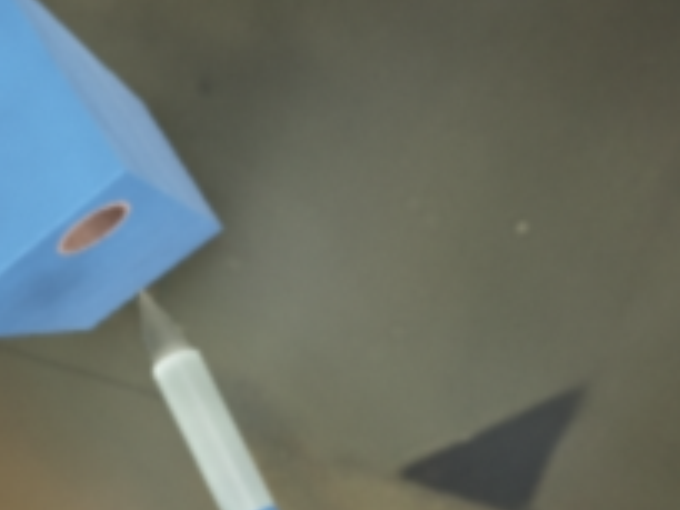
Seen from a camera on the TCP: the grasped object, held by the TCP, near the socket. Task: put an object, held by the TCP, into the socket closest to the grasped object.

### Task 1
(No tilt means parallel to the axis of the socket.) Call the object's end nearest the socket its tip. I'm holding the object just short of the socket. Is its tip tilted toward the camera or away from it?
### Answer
Away from the camera.
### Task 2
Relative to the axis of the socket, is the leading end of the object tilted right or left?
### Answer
right
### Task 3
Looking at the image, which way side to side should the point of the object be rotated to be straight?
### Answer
Left
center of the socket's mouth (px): [94, 228]
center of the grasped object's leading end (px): [139, 290]
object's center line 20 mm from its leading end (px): [181, 375]
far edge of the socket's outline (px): [100, 238]
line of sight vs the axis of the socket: 74°
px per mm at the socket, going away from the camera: 1.6
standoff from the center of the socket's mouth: 15.2 mm
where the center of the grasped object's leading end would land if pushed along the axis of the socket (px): [95, 224]
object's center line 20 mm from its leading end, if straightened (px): [195, 373]
